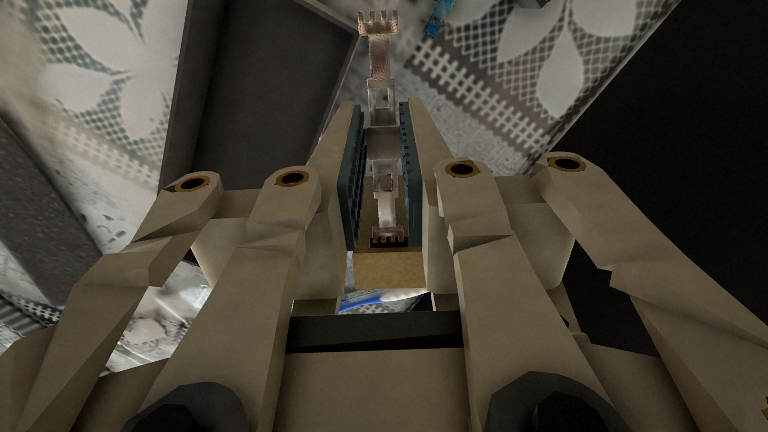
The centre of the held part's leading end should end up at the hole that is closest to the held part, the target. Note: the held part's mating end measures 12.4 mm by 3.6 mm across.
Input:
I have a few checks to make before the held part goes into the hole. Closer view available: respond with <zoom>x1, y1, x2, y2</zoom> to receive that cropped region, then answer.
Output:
<zoom>300, 130, 460, 290</zoom>
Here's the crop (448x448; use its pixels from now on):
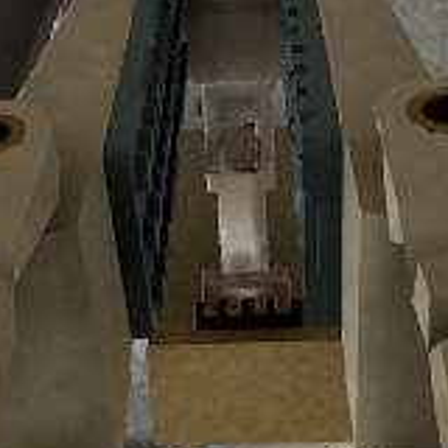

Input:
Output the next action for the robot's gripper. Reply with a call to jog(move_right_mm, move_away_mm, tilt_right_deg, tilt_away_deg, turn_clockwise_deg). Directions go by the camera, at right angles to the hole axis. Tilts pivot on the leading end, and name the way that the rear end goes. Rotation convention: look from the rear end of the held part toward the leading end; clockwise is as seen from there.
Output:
jog(0.1, 0.2, 1, -6, 0)

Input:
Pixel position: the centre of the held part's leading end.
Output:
x=247, y=310

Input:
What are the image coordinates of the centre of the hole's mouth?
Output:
x=248, y=314

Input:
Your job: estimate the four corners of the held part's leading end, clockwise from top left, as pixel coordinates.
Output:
x=205, y=306, x=288, y=302, x=289, y=314, x=204, y=317

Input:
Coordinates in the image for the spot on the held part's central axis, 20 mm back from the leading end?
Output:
x=241, y=184

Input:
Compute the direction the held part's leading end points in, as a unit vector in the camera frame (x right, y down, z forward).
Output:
[0.04, 0.90, 0.43]

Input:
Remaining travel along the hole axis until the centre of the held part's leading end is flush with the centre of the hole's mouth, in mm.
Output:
1 mm

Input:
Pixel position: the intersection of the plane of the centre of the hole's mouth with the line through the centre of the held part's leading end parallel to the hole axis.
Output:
x=247, y=315

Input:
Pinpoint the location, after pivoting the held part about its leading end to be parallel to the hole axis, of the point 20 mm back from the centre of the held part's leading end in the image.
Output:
x=243, y=191

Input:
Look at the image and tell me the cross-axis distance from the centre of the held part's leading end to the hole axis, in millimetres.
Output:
0
